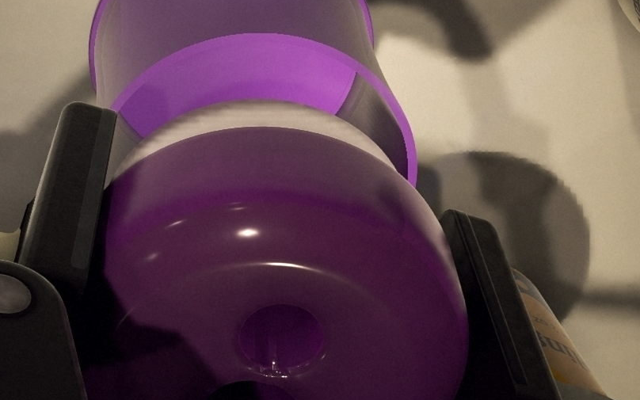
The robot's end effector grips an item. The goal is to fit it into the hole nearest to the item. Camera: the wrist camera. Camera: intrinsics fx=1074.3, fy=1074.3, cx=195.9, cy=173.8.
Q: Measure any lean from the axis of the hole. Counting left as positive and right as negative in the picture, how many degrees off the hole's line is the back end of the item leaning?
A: 3°

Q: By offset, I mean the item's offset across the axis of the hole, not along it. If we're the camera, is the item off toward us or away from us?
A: away from us

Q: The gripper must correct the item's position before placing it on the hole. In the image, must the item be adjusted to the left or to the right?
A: To the right
